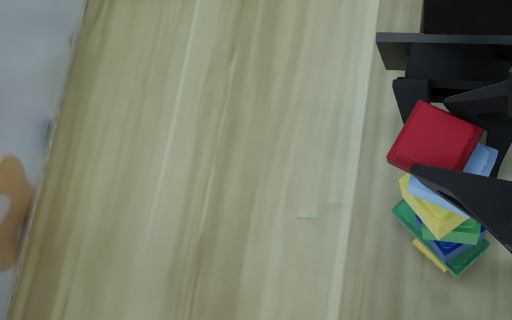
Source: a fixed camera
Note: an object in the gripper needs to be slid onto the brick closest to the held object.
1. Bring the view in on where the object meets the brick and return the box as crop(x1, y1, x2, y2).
crop(312, 70, 512, 270)
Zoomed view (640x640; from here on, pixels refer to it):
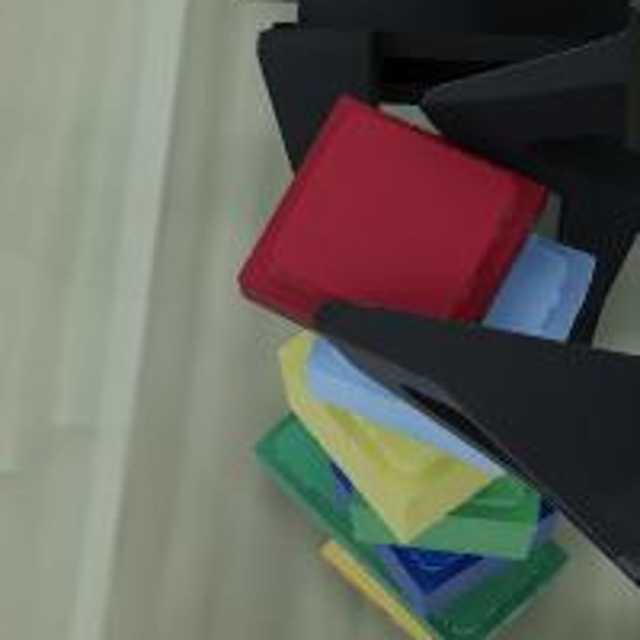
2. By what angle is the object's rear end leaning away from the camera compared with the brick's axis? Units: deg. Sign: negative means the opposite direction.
1
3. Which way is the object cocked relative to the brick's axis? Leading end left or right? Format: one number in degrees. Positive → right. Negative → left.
-1
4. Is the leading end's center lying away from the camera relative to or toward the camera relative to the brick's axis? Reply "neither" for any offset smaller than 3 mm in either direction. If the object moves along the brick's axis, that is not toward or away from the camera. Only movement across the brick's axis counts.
Away
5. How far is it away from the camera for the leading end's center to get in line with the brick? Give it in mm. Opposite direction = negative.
-6.3
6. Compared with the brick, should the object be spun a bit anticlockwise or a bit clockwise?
anticlockwise
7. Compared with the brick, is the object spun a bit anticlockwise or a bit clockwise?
clockwise
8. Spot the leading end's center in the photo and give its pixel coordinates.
(391,252)
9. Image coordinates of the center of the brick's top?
(448,302)
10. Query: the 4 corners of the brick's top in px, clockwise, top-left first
(398,189), (577,254), (502,421), (323,348)
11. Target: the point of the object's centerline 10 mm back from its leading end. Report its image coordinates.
(391,230)
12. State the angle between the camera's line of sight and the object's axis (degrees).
18°
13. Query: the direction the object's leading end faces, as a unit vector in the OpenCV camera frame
[0.27, 0.30, 0.92]
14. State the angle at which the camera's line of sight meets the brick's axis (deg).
16°
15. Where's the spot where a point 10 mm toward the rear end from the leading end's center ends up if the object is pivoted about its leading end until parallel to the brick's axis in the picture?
(390,231)
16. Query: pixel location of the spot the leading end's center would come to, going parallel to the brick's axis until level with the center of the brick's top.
(392,261)
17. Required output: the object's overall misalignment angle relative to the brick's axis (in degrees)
1°
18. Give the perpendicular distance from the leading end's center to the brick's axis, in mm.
10.1 mm
